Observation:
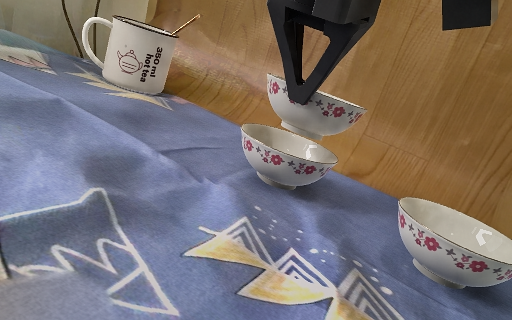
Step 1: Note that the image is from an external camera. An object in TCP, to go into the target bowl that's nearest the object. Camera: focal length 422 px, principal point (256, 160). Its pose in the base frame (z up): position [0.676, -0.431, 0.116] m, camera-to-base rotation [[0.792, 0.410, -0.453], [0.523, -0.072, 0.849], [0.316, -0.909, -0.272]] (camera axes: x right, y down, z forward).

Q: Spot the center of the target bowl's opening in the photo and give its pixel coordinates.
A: (289, 142)

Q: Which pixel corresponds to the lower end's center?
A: (301, 132)

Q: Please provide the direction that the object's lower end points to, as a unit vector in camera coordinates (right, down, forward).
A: [-0.34, 0.92, 0.22]

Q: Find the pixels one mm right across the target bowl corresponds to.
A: 1.1

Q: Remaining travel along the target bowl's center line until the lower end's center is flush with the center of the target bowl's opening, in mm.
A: 12 mm

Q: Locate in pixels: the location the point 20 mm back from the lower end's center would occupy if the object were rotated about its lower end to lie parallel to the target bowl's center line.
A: (309, 110)

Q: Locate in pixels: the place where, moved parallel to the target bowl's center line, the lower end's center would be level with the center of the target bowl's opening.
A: (296, 145)

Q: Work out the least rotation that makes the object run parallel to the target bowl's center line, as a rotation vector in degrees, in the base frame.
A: [3, 0, 0]

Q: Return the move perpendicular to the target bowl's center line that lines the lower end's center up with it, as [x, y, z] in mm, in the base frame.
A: [-6.4, -1.1, 0.0]

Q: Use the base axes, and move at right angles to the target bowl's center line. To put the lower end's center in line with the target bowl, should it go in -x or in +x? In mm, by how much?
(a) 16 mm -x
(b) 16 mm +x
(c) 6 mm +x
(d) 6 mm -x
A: d

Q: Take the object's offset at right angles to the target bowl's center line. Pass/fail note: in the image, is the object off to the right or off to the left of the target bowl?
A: Off to the right

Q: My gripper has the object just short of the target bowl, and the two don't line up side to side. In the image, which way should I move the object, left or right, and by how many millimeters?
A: Left, 6 mm

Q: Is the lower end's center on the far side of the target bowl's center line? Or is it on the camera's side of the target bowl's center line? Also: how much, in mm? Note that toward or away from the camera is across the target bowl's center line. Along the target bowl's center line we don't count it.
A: Unclear from this view: probably between 6 mm to the camera's side and 12 mm to the far side. A closer look or another angle would help.

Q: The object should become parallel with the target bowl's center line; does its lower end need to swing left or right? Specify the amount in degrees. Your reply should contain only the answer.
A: Right, 1 degree

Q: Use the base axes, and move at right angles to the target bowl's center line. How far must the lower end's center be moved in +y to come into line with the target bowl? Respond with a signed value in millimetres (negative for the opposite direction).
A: -1
